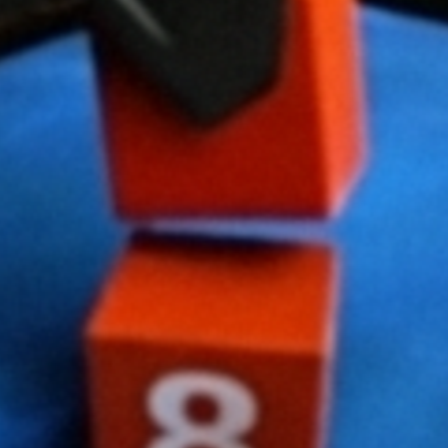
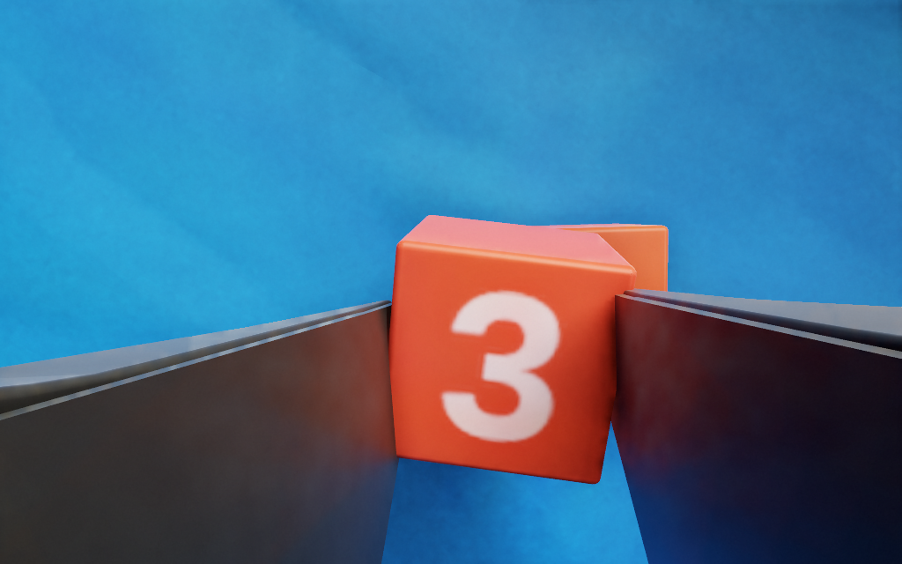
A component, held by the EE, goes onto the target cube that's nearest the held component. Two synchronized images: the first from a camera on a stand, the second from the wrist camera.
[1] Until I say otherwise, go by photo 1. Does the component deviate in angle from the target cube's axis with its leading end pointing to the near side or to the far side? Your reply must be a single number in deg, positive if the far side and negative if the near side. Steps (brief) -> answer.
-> If it were straight, the component would be seen about 66° from end-on
It's seen about 74° from end-on
Its tail end leans 74 - 66 = 8° to the far side, so its leading end points to the near side
Answer: -8
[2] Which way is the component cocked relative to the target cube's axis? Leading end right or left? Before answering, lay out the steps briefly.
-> Leading end at x=246, y=191
10 mm back along its center line: x=240, y=123
If it were straight, that would be at x=247, y=125
The difference has a component of 6.9 px left
At about 7.26 px/mm, that's 6.9 / 7.26 = 1.0 mm
Its tail end leans asin(1.0 / 10) = 6° that way, so its leading end points right
Answer: right
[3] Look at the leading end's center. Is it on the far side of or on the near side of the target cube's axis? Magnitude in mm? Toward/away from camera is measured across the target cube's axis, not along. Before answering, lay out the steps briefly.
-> Photo 1: leading end at x=246, y=191, target cube at x=219, y=281
Photo 2: leading end at x=502, y=307, target cube at x=590, y=307
Let g be the gap along the axis, d the offset away from photo 1's camera, and s the offset to the right in photo 1
s ≈ 3.6 mm
In photo 1 it looks 12.8 mm out along the axis: 0.88 g + 0.48 d - 0.01 s = 12.8
In photo 2 it looks -13.0 mm out along the axis: 0.3 g - 0.75 d - 0.59 s = -13.0
Solving: g = 5.5 mm, d = 16.7 mm
Answer: far side, 16.7 mm
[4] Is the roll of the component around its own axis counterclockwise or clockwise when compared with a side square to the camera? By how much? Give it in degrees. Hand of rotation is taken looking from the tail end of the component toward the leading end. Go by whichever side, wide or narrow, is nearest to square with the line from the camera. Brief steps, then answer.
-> Across its leading end, its midline runs from x=147, y=192 to x=350, y=191
Square to the camera, that would run from x=142, y=200 to x=351, y=183
So it's rolled about 16° clockwise
Answer: clockwise, 16°
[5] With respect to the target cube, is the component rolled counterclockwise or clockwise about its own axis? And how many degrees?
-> clockwise, 7°
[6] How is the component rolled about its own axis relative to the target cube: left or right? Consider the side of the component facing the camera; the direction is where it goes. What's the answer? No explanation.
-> left
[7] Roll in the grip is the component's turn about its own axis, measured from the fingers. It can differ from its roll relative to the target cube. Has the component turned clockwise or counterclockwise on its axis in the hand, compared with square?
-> clockwise
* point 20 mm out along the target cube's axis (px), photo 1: x=219, y=137
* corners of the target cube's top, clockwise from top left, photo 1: x=130, y=225, x=339, y=239, x=328, y=350, x=80, y=330
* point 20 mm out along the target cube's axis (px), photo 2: x=625, y=328
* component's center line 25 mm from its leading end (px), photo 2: x=501, y=355
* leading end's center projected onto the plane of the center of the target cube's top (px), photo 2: x=498, y=302
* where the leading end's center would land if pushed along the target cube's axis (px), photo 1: x=246, y=226
